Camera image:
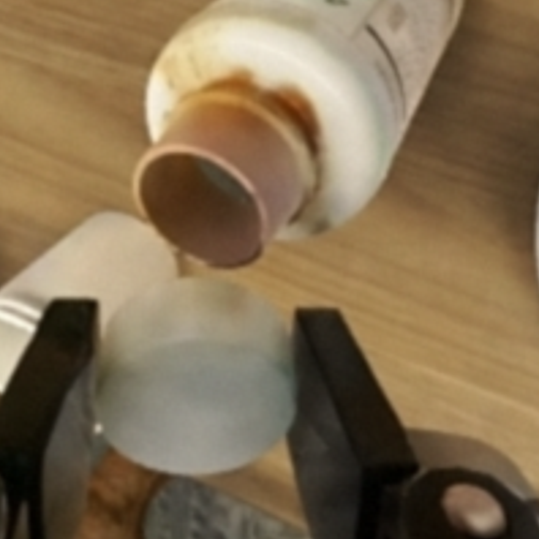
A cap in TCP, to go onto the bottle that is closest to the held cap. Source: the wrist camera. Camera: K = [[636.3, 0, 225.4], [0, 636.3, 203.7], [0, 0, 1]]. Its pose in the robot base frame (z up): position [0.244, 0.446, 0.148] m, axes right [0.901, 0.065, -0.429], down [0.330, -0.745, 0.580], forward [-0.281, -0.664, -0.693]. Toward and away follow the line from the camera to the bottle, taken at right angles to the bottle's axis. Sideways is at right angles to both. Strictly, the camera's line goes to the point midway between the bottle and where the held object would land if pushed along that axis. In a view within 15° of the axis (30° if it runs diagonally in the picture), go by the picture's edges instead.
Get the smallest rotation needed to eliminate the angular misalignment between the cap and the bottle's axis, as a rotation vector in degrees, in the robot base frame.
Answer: [9, -27, 0]
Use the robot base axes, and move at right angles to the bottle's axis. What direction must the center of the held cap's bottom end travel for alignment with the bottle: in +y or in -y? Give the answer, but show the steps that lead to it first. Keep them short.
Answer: Move right ≈ -10.9 mm, along [0.94, -0.35, 0.00]
Move away from the camera ≈ -11.5 mm, along [-0.35, -0.94, 0.00]
y: -10.9 × -0.35 + -11.5 × -0.94 = 14.6 mm
Answer: +y
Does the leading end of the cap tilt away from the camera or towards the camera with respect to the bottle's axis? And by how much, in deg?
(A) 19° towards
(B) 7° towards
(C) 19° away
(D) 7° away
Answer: C
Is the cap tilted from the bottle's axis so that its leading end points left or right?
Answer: Left
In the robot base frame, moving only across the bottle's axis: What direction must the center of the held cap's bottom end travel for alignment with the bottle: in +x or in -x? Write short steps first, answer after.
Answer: Move right ≈ -10.9 mm, along [0.94, -0.35, 0.00]
Move away from the camera ≈ -11.5 mm, along [-0.35, -0.94, 0.00]
x: -10.9 × 0.94 + -11.5 × -0.35 = -6.2 mm
Answer: -x
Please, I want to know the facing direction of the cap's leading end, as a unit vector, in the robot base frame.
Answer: [-0.45, -0.16, -0.88]
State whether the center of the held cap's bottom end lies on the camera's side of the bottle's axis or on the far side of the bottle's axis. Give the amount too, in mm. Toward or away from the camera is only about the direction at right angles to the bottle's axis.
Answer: 11.5 mm to the far side
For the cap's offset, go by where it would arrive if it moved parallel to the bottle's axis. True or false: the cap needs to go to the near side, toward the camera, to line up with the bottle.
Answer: True
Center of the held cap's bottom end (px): (196,348)
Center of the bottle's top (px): (198,211)
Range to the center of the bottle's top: 9.1 cm
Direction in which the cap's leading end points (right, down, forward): [-0.04, -0.54, 0.84]
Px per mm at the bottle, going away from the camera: 4.7
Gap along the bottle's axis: 11.5 mm
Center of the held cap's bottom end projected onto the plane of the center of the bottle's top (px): (230,294)
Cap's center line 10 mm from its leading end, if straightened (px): (161,403)
